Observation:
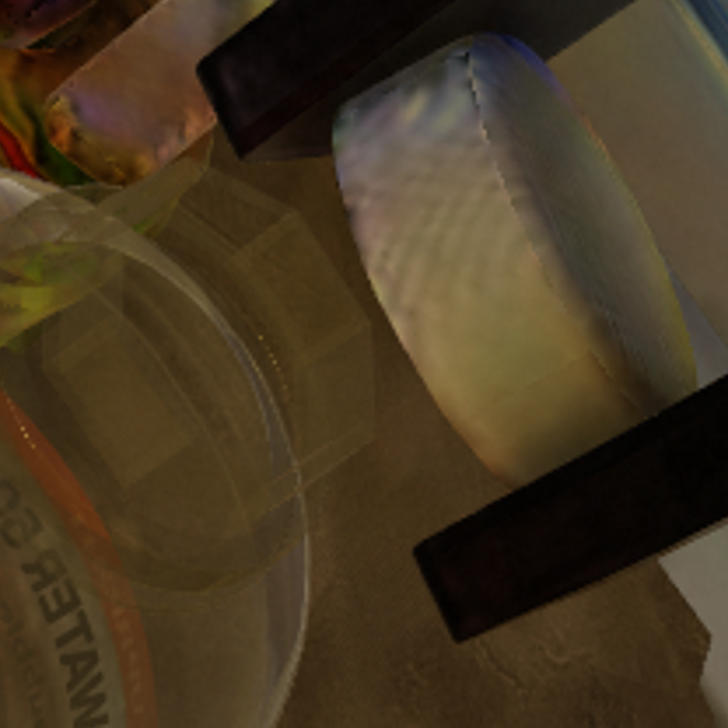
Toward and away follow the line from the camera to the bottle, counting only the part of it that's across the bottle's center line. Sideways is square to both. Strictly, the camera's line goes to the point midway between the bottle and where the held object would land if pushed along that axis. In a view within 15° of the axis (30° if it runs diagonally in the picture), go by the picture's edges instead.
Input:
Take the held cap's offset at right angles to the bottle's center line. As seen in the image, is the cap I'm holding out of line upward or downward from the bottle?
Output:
downward
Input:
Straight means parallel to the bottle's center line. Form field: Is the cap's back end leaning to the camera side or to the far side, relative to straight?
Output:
The back end leans 20° to the far side.
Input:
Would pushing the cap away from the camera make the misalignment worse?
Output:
Yes
